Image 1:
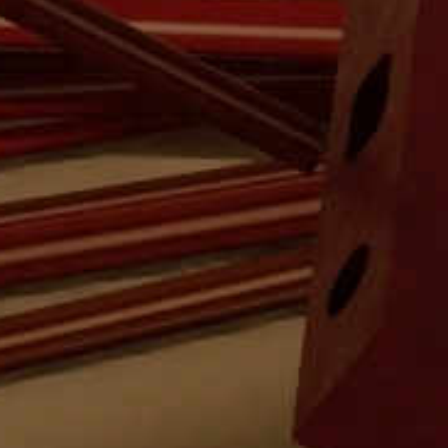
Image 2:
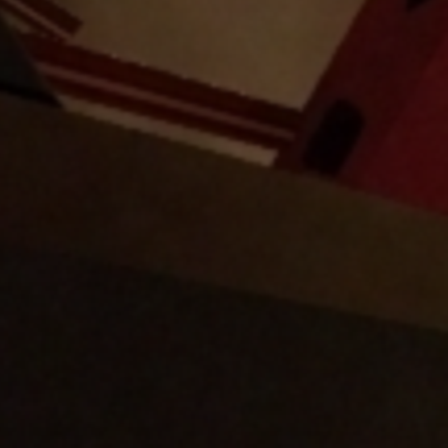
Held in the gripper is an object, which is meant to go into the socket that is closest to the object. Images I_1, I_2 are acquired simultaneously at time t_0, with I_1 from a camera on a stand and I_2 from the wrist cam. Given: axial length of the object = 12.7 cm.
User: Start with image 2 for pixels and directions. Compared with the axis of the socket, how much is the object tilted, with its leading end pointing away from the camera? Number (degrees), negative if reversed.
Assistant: 0
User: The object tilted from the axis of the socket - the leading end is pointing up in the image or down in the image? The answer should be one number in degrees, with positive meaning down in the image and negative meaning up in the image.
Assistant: 0
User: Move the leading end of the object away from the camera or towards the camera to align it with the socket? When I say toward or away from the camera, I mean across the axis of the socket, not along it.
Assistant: towards
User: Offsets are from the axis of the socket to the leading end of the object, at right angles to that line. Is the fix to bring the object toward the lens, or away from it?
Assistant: Toward the lens, 5.1 mm.
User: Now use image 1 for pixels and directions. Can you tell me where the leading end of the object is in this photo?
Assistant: (315, 150)
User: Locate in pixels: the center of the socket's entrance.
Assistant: (368, 106)
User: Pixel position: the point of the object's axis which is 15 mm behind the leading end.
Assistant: (154, 66)
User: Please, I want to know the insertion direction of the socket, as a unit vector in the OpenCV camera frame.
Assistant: [0.86, 0.45, 0.22]
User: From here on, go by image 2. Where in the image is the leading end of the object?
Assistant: (292, 131)
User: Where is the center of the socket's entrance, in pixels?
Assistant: (333, 140)
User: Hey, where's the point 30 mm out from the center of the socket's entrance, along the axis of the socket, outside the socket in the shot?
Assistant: (170, 93)
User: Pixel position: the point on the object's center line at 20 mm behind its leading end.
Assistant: (186, 102)
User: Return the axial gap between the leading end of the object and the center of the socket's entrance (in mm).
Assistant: 1.9
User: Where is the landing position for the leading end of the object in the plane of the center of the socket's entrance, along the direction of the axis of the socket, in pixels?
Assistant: (302, 134)
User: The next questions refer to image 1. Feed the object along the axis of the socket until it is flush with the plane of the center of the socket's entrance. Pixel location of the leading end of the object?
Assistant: (336, 160)
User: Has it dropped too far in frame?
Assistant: Yes
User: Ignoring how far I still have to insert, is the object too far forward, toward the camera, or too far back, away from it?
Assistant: It's too far back.
